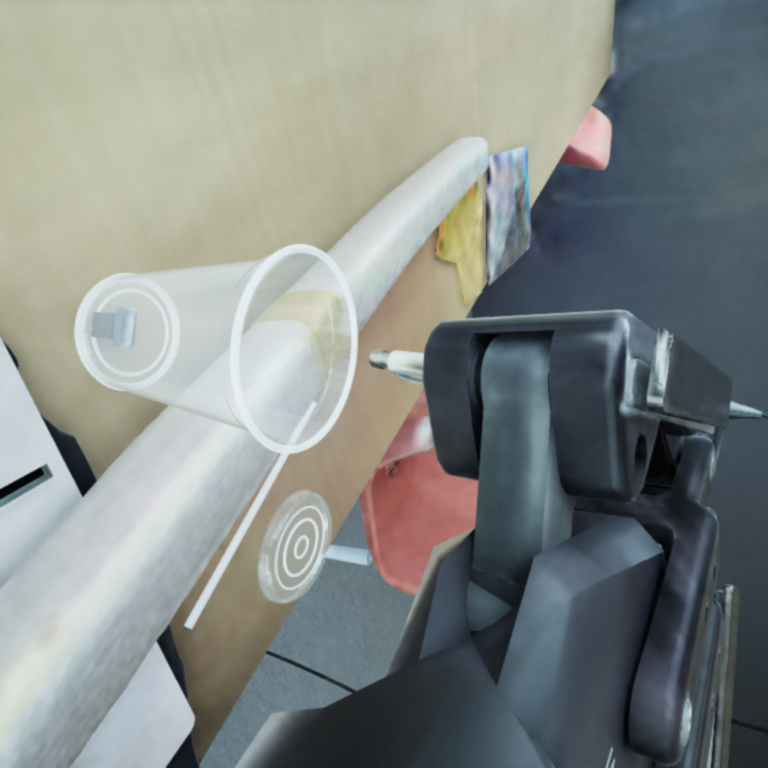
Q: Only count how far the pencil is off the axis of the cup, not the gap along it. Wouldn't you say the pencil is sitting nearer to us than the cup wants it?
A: No
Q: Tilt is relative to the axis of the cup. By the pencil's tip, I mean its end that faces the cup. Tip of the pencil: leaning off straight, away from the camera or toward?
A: Away
